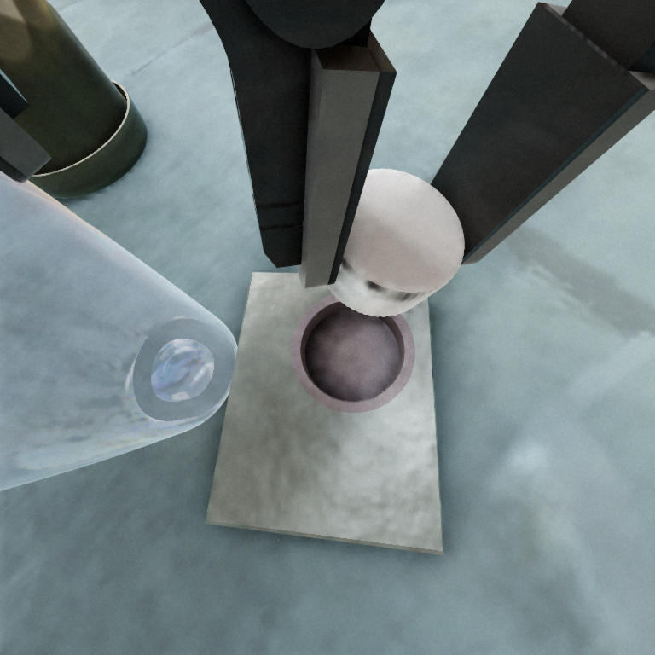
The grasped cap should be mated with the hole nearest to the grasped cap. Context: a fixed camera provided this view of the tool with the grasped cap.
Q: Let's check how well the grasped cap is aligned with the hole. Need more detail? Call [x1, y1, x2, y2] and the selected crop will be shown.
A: [220, 180, 560, 520]
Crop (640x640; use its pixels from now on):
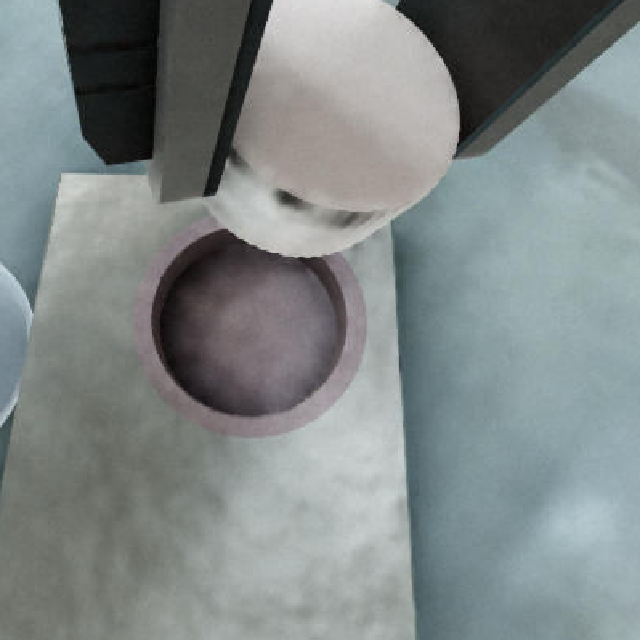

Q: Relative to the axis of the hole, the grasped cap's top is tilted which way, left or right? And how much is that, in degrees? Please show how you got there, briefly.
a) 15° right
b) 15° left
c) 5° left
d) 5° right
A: Bottom at [289, 157]
10 mm back along its center line: [317, 116]
If it were straight, that would be at [297, 113]
The difference has a component of 20.6 px right
At about 8.07 px/mm, that's 20.6 / 8.07 = 2.6 mm
Its top leans asin(2.6 / 10) = 15° that way, so its bottom points left
Final answer: a

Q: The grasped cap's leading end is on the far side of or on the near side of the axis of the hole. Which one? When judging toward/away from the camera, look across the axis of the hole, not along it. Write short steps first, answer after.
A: Bottom at [289, 157], hole at [247, 315]
Gap along the axis ≈ 24.0 mm
Pushed straight in, it lands at [277, 224]
Its miss has a component of 93.2 px to the far side
Scale that way ≈ 4.94 px/mm
Offset = 93.2 / 4.94 = 18.9 mm
Final answer: Far side

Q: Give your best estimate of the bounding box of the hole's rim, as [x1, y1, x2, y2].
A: [151, 225, 347, 416]

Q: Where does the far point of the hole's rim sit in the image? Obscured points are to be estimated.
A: [259, 226]

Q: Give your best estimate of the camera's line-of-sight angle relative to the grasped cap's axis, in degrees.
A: 37

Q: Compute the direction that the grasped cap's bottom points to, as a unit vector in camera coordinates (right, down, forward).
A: [-0.17, 0.27, 0.95]
